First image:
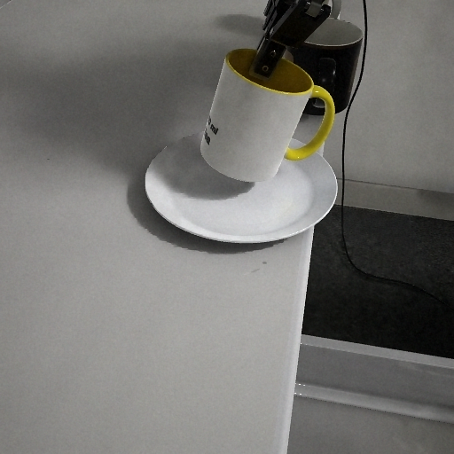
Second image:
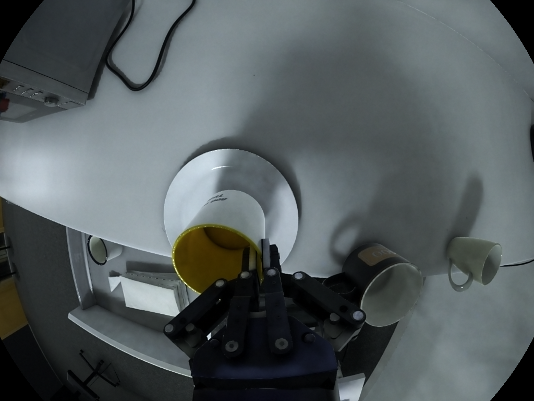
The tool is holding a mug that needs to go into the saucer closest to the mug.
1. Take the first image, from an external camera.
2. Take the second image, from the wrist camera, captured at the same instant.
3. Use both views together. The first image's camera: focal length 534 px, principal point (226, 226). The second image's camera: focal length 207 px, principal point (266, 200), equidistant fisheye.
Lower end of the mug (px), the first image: (238, 158)
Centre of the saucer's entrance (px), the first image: (241, 177)
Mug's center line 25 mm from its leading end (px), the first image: (246, 137)
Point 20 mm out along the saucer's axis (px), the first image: (242, 160)
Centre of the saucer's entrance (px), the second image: (226, 221)
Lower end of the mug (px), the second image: (232, 220)
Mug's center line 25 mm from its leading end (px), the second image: (229, 229)
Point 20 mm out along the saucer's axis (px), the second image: (222, 224)
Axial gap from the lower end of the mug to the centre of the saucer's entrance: 14 mm
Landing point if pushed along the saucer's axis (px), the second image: (234, 218)
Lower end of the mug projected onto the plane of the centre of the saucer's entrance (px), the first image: (238, 170)

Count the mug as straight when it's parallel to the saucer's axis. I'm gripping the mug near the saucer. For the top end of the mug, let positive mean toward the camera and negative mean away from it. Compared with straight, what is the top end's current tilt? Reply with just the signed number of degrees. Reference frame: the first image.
-2

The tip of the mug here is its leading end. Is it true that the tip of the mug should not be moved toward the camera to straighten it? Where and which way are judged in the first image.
Yes

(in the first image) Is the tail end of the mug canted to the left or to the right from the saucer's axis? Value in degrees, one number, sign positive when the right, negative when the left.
15

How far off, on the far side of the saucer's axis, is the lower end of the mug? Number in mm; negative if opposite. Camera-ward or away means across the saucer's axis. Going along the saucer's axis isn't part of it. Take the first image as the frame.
12

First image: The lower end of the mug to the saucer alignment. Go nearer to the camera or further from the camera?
Nearer

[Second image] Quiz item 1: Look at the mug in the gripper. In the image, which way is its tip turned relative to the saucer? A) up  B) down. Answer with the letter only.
A

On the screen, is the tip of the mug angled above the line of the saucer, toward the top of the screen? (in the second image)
Yes
